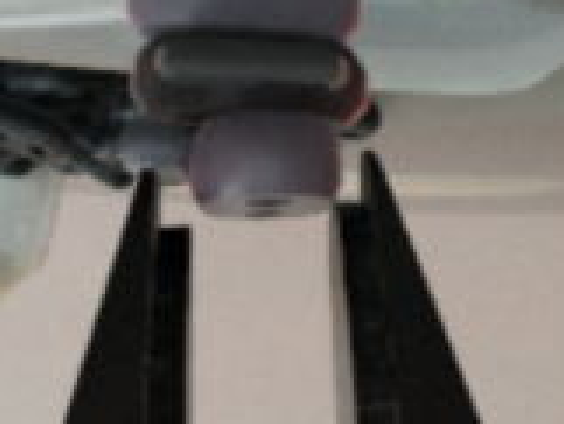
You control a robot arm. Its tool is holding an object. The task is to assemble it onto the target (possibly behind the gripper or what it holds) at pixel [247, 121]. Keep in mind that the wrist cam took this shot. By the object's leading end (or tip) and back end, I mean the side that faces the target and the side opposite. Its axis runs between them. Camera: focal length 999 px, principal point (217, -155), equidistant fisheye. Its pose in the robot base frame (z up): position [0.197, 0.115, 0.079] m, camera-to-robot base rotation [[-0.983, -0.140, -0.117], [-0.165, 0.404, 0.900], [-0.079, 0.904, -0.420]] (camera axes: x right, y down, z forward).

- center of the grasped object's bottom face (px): (264, 132)
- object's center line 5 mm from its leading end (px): (265, 185)
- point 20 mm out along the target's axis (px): (231, 335)
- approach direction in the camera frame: [0.08, -0.90, 0.42]
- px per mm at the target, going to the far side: 1.7
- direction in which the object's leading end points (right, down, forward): [-0.01, -0.89, 0.46]
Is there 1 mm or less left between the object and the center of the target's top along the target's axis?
yes
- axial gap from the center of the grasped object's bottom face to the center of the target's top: 0.9 mm
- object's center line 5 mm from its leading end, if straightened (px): (260, 185)
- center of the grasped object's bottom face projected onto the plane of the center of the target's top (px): (265, 122)
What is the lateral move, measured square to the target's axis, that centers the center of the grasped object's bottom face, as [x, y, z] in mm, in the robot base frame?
[1.6, 0.4, 0.0]
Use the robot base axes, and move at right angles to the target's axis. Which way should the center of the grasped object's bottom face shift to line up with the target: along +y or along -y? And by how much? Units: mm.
0.4 mm +y
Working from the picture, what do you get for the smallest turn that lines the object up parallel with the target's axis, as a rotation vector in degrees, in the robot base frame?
[-3, 5, 0]
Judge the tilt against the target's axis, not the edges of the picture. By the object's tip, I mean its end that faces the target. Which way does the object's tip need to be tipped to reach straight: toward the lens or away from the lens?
Toward the lens, by 2°.
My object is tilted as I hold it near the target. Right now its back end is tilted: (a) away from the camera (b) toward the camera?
b
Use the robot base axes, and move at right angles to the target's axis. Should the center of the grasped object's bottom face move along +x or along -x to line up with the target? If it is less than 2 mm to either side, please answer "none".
none
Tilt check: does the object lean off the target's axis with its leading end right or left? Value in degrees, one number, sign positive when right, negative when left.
-5
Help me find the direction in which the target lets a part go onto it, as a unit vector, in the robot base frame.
[0.00, 0.00, -1.00]
